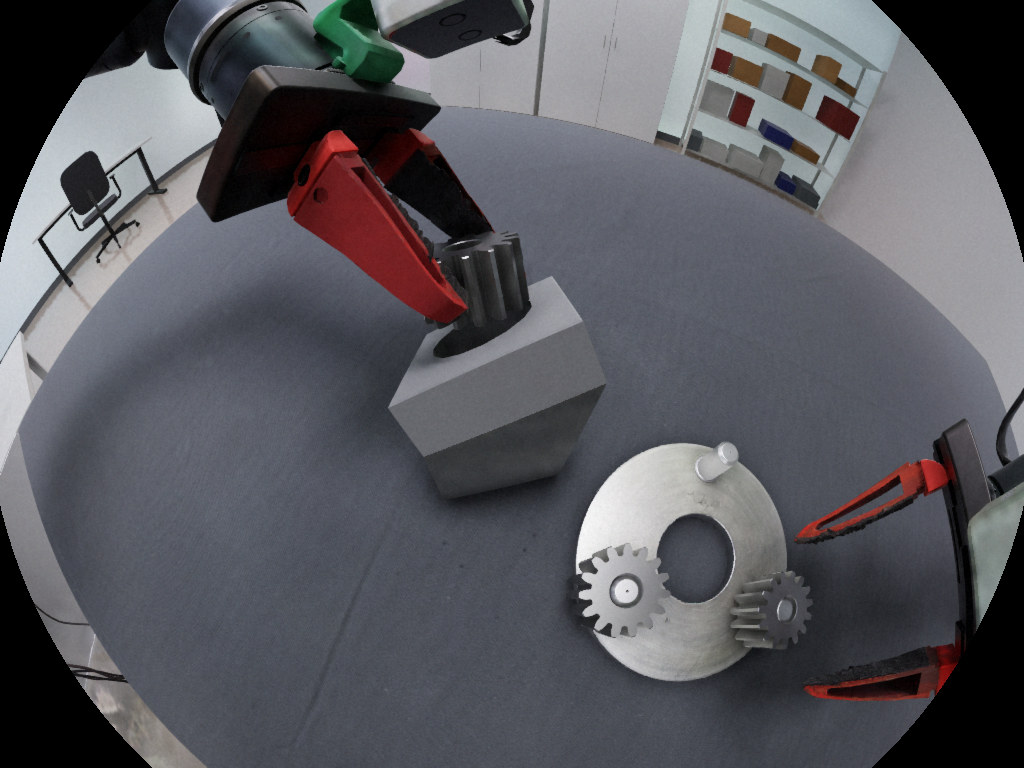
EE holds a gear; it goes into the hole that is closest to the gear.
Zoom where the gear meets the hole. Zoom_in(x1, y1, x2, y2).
zoom_in(380, 200, 590, 410)
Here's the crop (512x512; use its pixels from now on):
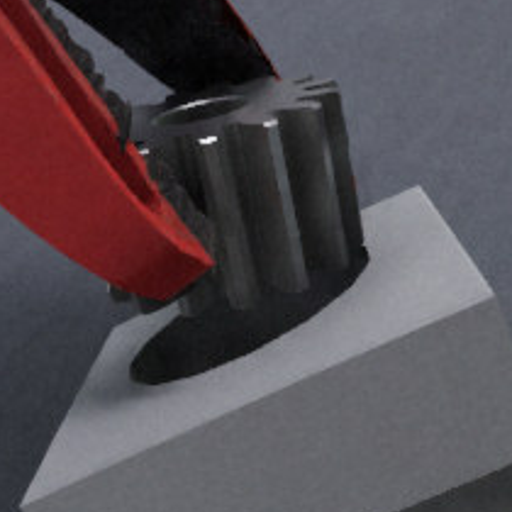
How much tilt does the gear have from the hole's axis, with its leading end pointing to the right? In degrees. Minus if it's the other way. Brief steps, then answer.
Leading end at (235, 257)
20 mm back along its center line: (208, 141)
If it were straight, that would be at (178, 149)
The difference has a component of 30.3 px to the right
At about 6.44 px/mm, that's 30.3 / 6.44 = 4.7 mm
Its rear end leans asin(4.7 / 20) = 14° that way, so its leading end points to the left
Answer: -14
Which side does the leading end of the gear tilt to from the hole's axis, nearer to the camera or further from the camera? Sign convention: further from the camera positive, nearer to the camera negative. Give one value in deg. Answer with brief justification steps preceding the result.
If it were straight, the gear would be seen about 78° from end-on
It's seen about 69° from end-on
Its rear end leans 78 - 69 = 9° nearer to the camera, so its leading end points further from the camera
Answer: 9
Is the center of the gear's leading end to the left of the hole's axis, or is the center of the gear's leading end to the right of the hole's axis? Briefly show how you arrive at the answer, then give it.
Leading end at (235, 257), hole at (246, 308)
Gap along the axis ≈ 9.0 mm
Pushed straight in, it lands at (259, 304)
Its miss has a component of 14.0 px to the right
Scale that way ≈ 6.03 px/mm
Offset = 14.0 / 6.03 = 2.3 mm
Answer: Right
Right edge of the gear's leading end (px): (359, 225)
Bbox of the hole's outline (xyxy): [129, 244, 368, 384]
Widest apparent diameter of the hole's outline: 269 px
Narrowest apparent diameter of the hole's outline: 71 px
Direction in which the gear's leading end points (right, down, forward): [0.17, 0.81, 0.56]
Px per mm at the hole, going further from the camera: 1.6
